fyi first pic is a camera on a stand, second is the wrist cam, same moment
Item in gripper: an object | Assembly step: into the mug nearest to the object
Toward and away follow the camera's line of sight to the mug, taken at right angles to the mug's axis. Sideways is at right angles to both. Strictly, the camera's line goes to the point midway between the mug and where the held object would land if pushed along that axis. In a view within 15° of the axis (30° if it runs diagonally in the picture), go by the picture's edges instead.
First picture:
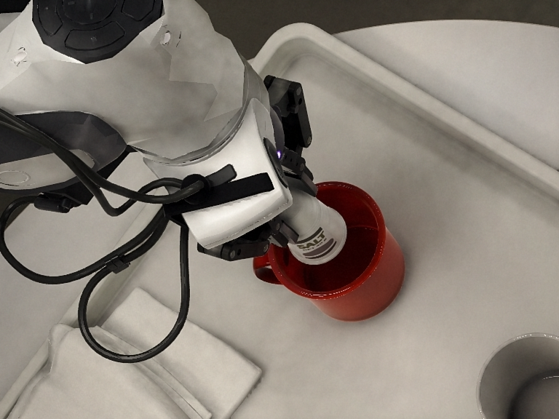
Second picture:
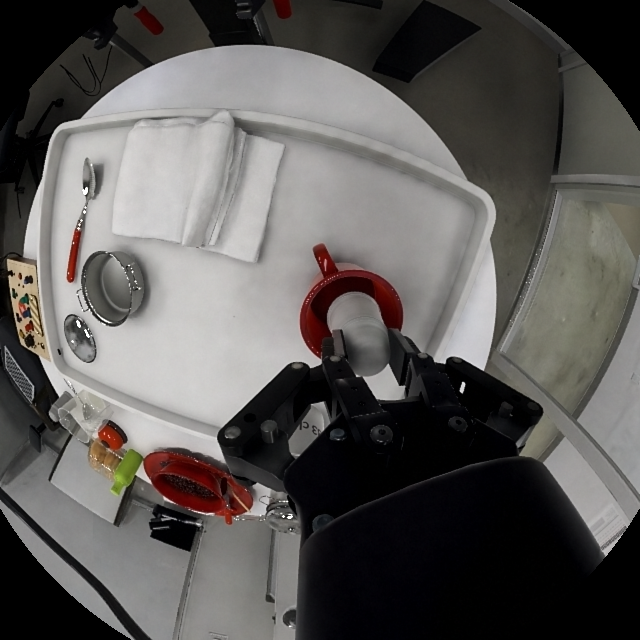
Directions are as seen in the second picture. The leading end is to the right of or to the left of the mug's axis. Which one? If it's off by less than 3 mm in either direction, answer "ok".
ok

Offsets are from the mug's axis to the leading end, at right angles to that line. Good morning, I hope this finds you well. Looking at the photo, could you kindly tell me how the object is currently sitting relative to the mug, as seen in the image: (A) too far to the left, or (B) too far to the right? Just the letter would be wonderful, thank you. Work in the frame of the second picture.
B

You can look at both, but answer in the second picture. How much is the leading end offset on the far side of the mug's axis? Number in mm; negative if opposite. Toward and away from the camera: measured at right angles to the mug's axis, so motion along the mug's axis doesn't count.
-5

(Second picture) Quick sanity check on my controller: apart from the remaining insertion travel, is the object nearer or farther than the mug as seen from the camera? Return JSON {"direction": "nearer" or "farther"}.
{"direction": "nearer"}

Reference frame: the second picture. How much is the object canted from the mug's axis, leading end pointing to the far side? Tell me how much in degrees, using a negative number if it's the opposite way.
1
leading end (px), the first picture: (317,235)
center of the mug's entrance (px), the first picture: (325,238)
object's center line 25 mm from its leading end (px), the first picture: (306,224)
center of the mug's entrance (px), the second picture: (353,322)
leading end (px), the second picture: (353,317)
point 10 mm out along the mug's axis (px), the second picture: (355,327)
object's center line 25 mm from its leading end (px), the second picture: (358,329)
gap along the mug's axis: 2 mm
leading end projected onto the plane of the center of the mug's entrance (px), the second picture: (353,316)
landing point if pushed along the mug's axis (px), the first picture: (318,236)
